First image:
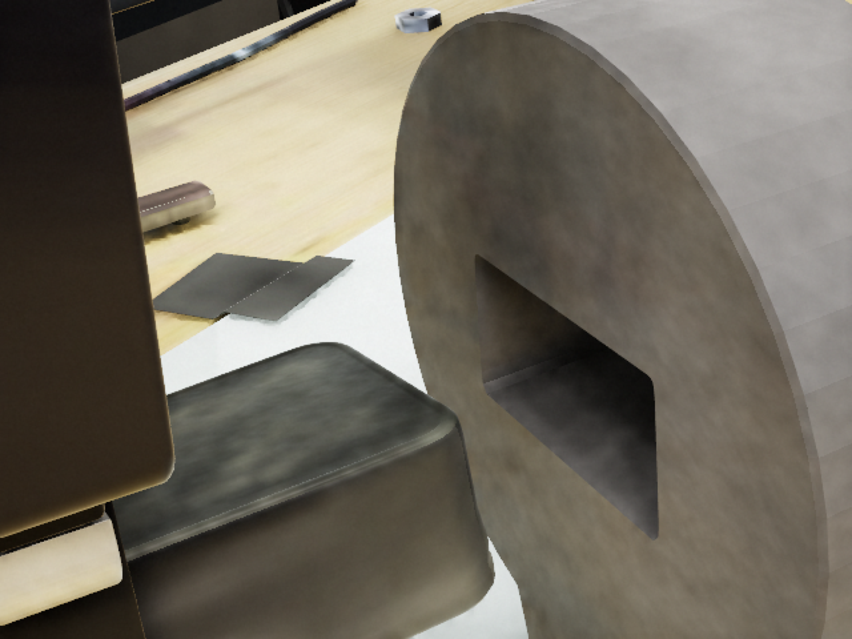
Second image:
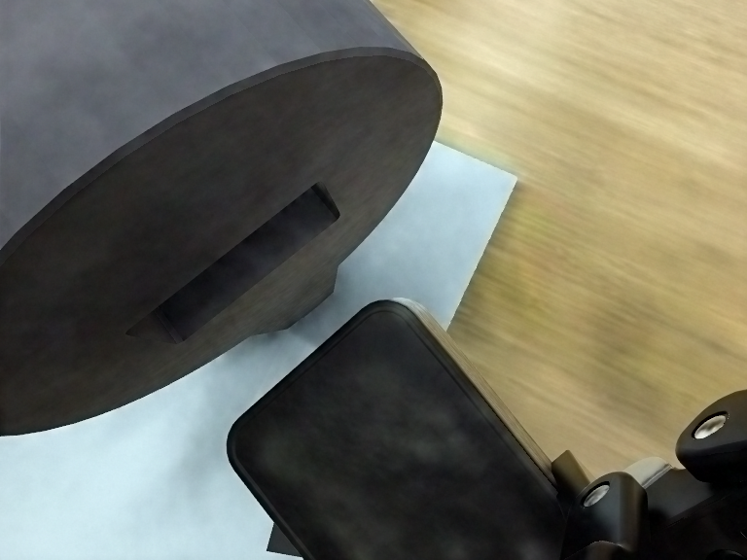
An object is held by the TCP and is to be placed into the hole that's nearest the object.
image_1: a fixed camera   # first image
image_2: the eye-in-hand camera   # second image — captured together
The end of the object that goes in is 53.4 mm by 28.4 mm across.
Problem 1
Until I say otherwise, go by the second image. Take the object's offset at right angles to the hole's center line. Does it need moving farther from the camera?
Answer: No.
